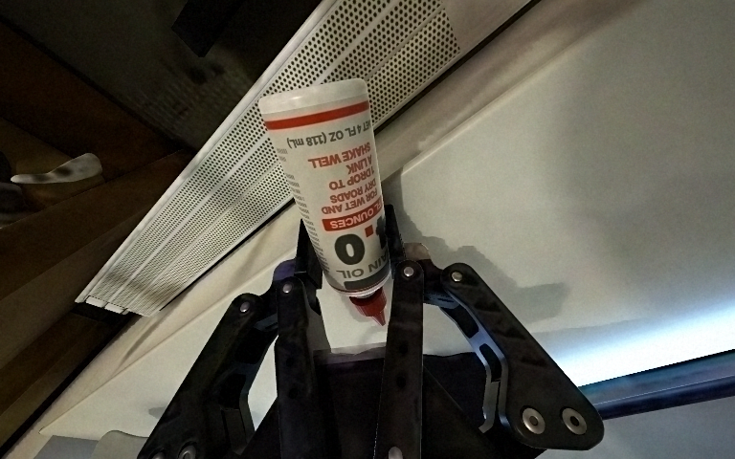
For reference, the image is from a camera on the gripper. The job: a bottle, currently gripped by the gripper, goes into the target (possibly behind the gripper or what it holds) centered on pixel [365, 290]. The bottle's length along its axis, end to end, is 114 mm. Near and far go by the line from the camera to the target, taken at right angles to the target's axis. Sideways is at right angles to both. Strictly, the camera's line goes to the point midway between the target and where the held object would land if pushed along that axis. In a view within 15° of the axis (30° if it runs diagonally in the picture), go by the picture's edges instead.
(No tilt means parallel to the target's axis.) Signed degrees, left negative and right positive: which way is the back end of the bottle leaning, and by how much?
+9°
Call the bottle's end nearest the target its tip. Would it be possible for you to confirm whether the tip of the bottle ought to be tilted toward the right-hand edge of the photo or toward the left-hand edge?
It ought to be tilted toward the right-hand edge.
